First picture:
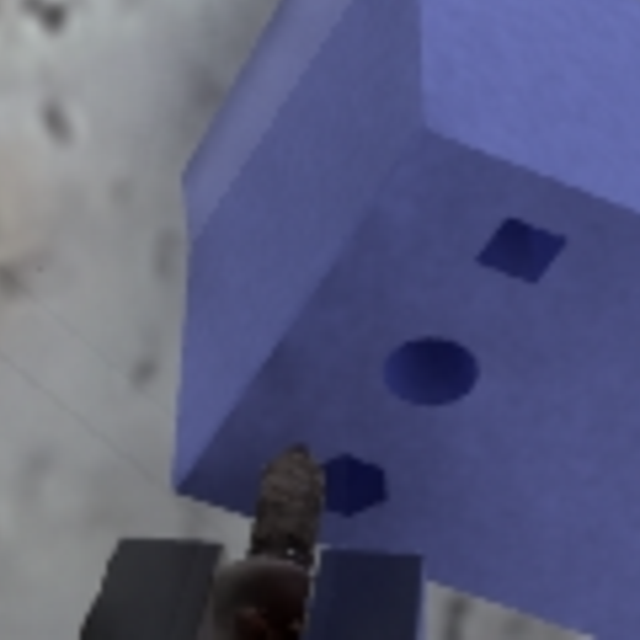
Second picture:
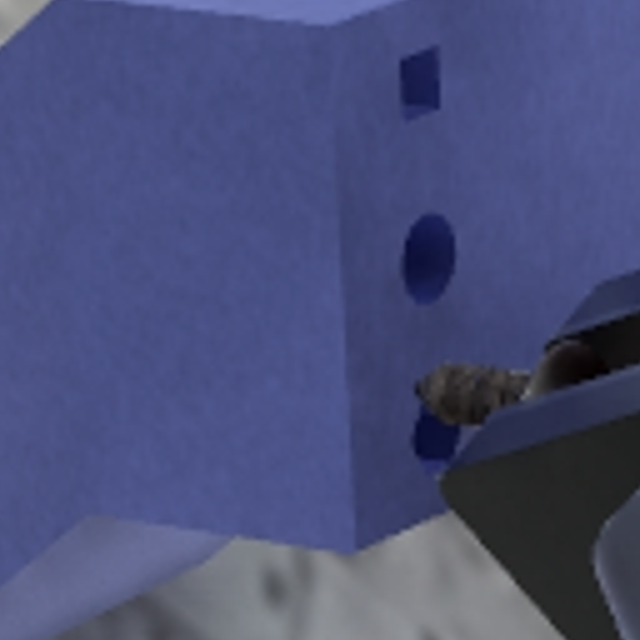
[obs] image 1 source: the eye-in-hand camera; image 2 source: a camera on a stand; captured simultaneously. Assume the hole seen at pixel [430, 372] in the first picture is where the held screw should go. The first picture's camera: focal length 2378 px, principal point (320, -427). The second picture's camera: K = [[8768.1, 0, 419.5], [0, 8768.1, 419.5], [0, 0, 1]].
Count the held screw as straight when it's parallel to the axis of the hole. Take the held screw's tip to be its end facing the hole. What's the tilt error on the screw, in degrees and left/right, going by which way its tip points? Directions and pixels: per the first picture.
6° right
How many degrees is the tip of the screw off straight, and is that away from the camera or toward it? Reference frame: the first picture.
7°, away from the camera
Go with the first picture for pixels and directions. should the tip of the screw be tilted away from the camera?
no
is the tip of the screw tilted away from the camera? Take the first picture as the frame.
yes
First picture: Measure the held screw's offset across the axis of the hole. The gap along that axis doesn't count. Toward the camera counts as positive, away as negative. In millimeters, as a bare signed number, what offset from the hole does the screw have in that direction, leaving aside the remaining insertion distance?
-3.7
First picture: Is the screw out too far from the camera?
Yes
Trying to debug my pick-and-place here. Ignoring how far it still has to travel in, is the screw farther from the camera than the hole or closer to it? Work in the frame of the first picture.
Farther
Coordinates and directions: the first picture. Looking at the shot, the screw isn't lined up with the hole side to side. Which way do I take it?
Right
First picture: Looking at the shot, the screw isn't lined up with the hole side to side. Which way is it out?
Left
